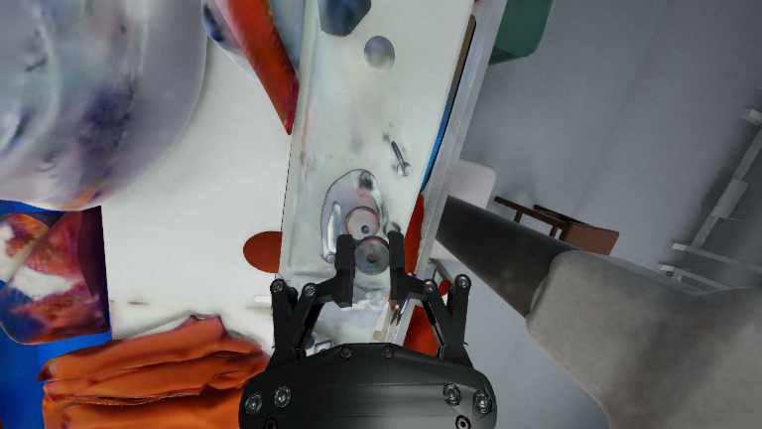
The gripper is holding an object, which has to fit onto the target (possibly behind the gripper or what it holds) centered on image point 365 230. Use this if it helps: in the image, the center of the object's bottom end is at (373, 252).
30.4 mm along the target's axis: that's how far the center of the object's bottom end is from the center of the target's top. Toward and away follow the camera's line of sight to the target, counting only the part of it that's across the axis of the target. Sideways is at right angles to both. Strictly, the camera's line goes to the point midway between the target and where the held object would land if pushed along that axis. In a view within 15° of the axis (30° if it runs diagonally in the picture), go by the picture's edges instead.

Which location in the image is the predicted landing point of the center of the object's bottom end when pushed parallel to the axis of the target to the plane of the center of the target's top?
(365, 233)
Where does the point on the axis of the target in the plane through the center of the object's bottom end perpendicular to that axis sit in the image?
(373, 248)
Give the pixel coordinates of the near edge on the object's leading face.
(366, 236)
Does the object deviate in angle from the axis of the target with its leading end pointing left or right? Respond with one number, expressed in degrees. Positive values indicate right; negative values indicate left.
+12
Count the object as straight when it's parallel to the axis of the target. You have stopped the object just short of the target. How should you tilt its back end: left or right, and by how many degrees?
Right, 12°
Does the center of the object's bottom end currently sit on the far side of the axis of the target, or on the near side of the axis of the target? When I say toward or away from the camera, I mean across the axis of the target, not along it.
Far side
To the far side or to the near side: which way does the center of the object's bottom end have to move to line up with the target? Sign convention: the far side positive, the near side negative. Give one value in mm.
-2.1
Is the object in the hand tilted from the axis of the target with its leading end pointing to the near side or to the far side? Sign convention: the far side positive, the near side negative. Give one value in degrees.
+9
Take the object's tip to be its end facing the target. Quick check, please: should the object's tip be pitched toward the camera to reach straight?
Yes
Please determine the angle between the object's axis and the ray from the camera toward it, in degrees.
23 deg
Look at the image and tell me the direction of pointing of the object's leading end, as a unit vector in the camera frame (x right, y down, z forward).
[0.03, -0.22, 0.97]
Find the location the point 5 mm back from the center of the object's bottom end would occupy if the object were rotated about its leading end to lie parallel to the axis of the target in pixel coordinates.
(374, 256)
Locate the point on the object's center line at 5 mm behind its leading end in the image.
(372, 255)
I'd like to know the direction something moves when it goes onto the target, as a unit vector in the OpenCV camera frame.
[-0.22, -0.29, 0.93]
